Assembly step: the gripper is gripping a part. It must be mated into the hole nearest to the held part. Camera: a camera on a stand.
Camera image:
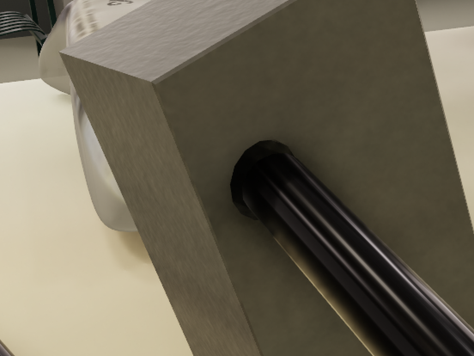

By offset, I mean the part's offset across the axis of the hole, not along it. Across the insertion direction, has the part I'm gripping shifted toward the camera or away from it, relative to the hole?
It has shifted away from the camera.

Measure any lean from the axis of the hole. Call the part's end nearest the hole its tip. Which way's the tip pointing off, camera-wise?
Away from the camera.

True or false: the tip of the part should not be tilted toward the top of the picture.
True

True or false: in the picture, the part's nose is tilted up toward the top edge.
True

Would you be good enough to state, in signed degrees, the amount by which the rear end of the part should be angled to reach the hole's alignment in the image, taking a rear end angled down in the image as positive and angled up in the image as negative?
-15°
